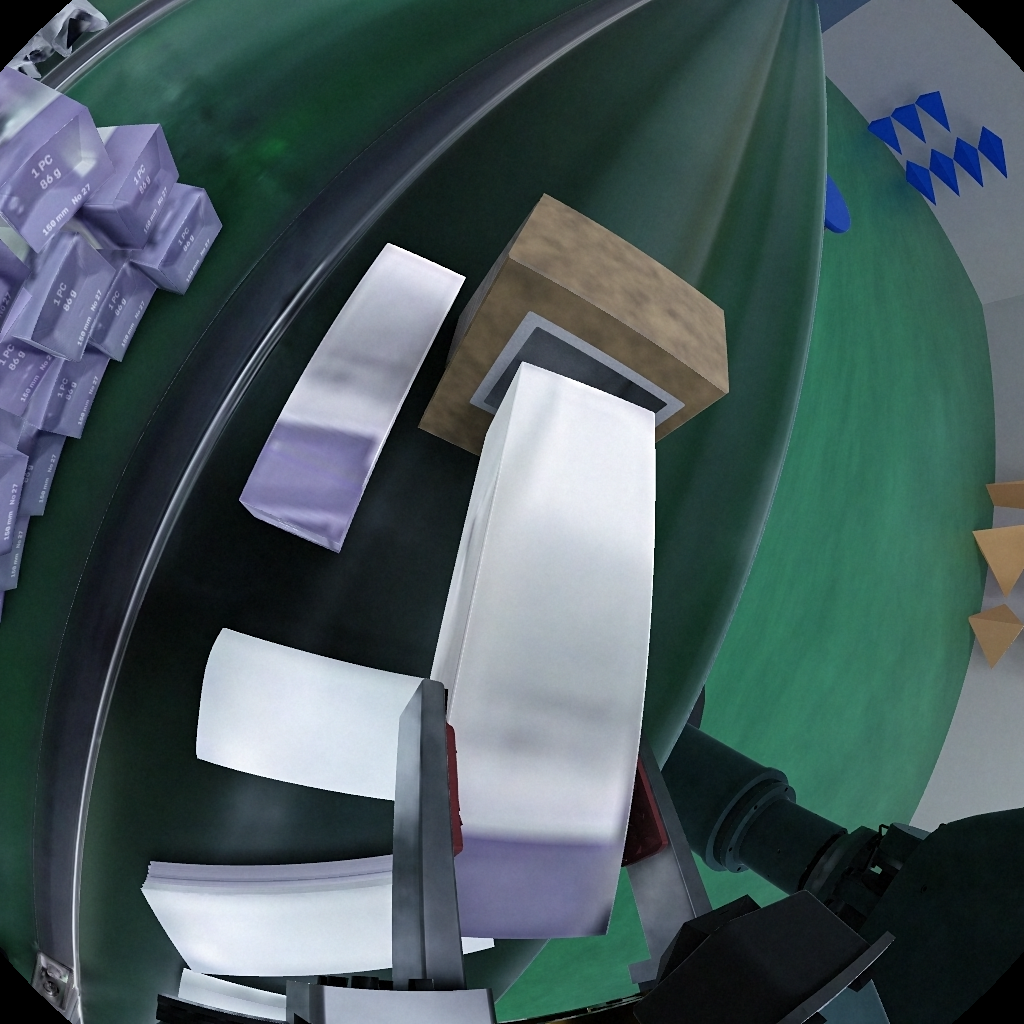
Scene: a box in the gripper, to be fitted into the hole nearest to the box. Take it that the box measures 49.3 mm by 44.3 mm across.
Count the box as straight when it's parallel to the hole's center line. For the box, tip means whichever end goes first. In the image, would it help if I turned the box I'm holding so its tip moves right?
Yes
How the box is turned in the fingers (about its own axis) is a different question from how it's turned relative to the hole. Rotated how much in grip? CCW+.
+10°
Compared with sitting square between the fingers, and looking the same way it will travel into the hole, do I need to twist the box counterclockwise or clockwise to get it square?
clockwise
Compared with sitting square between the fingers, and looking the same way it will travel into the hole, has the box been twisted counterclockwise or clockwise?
counterclockwise
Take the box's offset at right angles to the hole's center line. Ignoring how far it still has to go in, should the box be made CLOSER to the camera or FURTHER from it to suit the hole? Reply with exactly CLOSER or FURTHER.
CLOSER
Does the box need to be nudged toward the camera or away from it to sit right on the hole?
Toward it
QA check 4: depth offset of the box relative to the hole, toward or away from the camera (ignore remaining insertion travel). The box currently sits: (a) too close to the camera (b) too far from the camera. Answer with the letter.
b
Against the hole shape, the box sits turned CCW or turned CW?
CCW
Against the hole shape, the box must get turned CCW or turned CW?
CW
